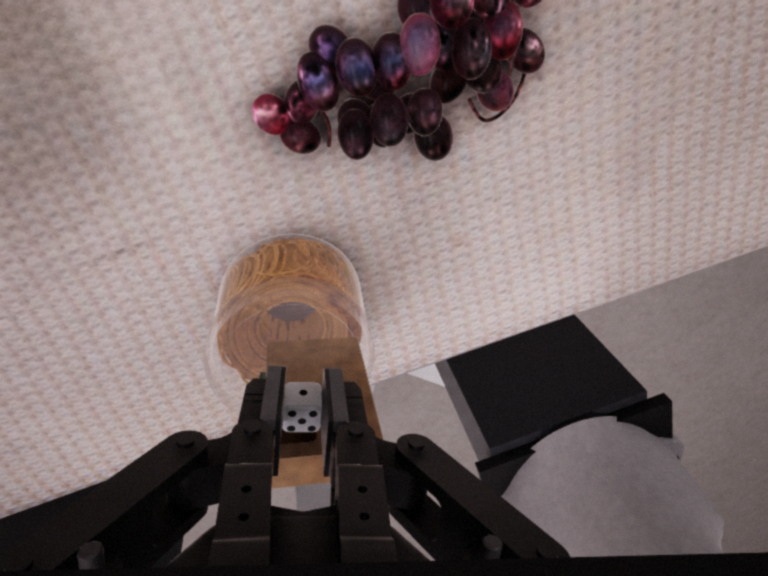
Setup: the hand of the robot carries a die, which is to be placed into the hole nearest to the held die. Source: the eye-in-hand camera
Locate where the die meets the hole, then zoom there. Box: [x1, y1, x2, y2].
[250, 380, 350, 480]
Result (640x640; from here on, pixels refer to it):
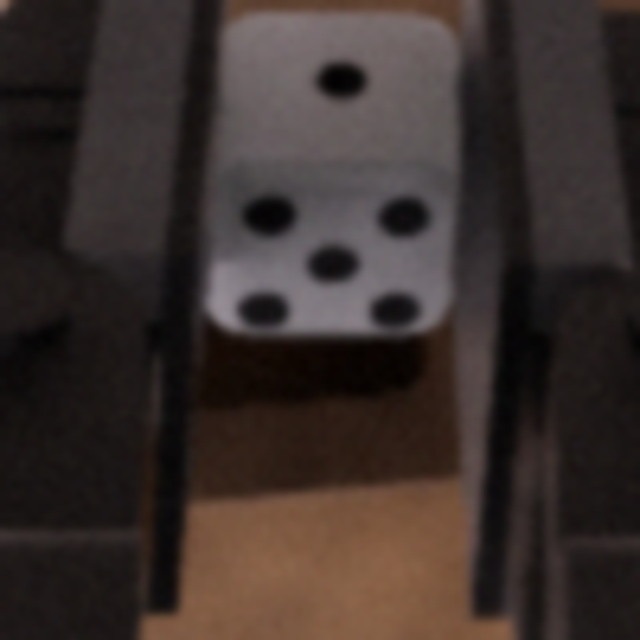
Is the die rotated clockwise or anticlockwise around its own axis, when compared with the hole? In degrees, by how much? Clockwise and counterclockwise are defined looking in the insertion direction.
Clockwise, 3°
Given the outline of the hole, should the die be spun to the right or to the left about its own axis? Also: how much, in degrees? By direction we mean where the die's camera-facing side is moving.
Right, 3°
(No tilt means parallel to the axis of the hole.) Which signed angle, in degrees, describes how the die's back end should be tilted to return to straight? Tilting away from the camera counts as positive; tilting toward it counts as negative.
+4°
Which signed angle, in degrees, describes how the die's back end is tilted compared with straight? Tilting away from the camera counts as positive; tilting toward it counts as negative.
-4°
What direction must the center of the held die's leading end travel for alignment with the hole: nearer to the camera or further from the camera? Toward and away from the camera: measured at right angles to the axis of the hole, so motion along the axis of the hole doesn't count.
Further
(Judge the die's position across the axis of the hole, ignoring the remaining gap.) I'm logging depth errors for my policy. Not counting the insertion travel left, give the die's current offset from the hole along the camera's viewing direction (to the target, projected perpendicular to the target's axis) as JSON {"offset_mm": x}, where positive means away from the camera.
{"offset_mm": -3.1}
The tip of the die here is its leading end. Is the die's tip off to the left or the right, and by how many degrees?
The left, 4°
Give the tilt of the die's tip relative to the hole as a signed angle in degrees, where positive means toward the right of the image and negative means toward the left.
-4°
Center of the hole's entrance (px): (299, 310)
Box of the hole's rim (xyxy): [171, 215, 433, 412]
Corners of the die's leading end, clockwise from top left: (214, 176), (440, 179), (445, 351), (205, 350)
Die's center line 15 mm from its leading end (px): (341, 83)
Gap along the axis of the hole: 6.8 mm
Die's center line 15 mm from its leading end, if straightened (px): (322, 74)
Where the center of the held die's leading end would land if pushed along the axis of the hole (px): (328, 342)
